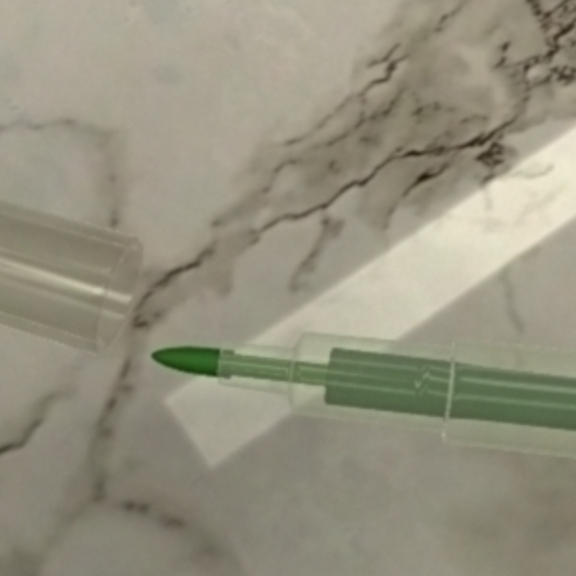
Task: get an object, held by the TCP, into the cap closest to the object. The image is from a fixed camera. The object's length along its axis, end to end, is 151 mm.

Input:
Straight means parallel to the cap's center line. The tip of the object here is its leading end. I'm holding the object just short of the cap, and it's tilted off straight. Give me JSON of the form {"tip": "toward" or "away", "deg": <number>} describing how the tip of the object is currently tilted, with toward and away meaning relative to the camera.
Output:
{"tip": "toward", "deg": 2.4}
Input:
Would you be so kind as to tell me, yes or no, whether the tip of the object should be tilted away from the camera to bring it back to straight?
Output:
Yes
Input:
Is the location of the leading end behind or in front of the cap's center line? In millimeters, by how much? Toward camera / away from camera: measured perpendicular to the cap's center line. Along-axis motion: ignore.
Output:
8 mm behind
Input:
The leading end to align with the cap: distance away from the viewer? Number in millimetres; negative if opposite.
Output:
-8
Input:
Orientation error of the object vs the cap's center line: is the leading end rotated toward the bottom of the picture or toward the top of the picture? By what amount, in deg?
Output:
9.7 deg down
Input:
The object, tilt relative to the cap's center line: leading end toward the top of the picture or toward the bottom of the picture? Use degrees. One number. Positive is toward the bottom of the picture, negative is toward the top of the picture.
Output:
9.7
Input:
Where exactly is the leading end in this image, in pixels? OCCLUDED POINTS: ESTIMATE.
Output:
(150, 355)
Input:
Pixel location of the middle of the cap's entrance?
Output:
(119, 296)
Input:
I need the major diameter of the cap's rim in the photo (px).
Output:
102
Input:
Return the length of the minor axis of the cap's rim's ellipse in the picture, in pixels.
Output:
24
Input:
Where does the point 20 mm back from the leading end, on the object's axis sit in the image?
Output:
(372, 380)
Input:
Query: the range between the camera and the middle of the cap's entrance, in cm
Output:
12.1 cm
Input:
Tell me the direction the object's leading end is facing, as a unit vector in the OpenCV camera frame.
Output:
[-0.99, -0.12, -0.08]
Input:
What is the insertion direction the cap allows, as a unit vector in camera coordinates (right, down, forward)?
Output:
[-0.96, -0.28, -0.02]
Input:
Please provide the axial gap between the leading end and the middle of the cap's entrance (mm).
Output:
2
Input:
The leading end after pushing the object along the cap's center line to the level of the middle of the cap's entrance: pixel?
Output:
(125, 347)
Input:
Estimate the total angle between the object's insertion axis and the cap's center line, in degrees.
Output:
9.9
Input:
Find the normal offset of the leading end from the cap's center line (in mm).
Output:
9
